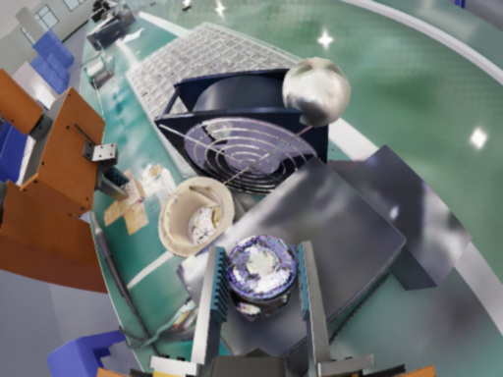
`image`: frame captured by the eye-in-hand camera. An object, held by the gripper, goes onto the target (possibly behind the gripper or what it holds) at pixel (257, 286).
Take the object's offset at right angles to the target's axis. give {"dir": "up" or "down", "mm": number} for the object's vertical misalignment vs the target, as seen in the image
{"dir": "up", "mm": 10.4}
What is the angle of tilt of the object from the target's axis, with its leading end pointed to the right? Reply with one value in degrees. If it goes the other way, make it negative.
-7
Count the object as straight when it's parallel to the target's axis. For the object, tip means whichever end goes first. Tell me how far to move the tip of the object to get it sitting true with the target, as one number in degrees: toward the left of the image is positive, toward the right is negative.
-7°
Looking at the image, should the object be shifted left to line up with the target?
Yes
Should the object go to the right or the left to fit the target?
It should go to the left.
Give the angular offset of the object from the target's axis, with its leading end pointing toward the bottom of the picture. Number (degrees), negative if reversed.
15
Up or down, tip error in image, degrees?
Down 15°
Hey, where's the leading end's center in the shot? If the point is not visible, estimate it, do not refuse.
(262, 270)
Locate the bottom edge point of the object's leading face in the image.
(262, 303)
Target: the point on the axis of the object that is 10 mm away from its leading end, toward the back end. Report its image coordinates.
(261, 264)
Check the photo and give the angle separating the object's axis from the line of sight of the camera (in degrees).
21 degrees
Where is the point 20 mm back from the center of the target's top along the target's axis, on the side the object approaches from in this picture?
(250, 285)
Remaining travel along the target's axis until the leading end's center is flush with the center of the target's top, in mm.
Can't tell exactly when looking along the axis: probably 0 to 15 mm. A side view would help.
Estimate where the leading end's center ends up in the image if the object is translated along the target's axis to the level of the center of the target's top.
(264, 271)
